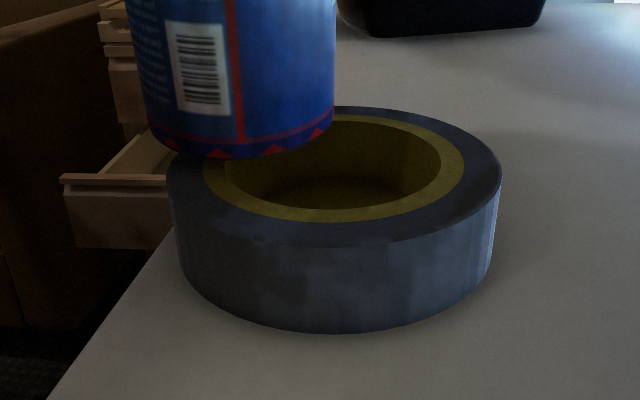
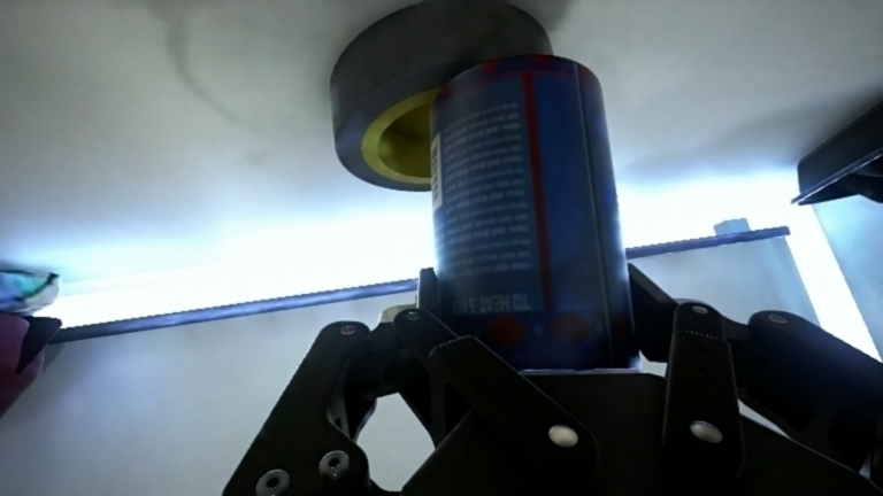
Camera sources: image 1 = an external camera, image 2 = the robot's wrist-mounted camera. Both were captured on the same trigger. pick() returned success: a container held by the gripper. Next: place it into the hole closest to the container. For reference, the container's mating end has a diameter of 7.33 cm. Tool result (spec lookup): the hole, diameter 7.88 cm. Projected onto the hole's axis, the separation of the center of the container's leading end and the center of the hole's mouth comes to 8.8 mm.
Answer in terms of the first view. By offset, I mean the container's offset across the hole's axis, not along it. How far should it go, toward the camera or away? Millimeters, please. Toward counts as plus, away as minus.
+27.5 mm
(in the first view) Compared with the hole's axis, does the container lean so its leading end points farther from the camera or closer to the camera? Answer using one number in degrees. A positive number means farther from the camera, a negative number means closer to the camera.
+8
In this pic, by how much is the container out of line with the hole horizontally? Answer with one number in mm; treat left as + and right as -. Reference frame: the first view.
+33.4 mm
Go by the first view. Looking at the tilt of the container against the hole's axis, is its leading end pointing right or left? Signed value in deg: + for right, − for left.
-1
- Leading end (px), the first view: (242, 114)
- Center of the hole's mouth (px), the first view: (332, 157)
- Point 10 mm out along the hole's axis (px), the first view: (331, 132)
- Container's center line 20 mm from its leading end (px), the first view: (238, 67)
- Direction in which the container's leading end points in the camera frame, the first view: [0.00, 0.81, 0.58]
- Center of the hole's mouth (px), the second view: (452, 143)
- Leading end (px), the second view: (513, 111)
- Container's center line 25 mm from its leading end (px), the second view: (517, 163)
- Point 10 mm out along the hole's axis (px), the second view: (455, 160)
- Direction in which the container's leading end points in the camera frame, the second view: [-0.03, -0.97, 0.24]
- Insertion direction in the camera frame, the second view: [-0.16, -0.95, 0.27]
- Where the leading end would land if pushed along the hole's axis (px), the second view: (508, 94)
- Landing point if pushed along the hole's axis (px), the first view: (244, 135)
